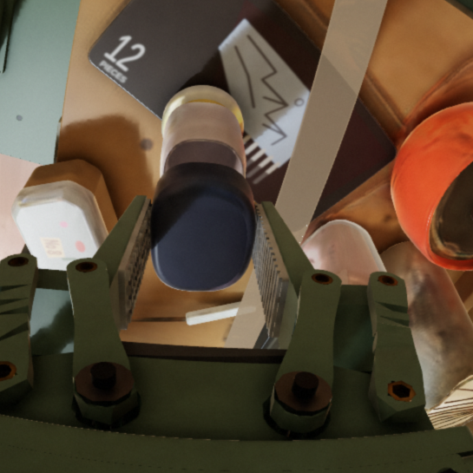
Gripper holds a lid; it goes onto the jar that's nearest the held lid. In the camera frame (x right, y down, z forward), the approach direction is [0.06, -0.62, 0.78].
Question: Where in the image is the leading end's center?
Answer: (202, 220)
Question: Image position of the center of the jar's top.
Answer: (203, 188)
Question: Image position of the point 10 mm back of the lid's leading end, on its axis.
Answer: (202, 235)
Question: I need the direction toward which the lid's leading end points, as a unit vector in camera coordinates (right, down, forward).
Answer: [0.07, -0.63, 0.77]
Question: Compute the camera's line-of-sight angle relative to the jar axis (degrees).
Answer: 33.1°
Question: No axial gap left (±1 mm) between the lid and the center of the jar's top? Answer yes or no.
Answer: No
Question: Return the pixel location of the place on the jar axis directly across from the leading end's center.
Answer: (203, 213)
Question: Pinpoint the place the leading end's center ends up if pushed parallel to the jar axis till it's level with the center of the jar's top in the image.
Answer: (202, 196)
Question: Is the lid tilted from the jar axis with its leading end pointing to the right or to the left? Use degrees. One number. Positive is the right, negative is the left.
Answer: +0.4
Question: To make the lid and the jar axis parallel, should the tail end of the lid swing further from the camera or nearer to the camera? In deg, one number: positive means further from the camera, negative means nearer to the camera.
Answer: -0.5
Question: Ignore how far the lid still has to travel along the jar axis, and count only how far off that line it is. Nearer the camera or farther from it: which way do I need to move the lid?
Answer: Nearer the camera.
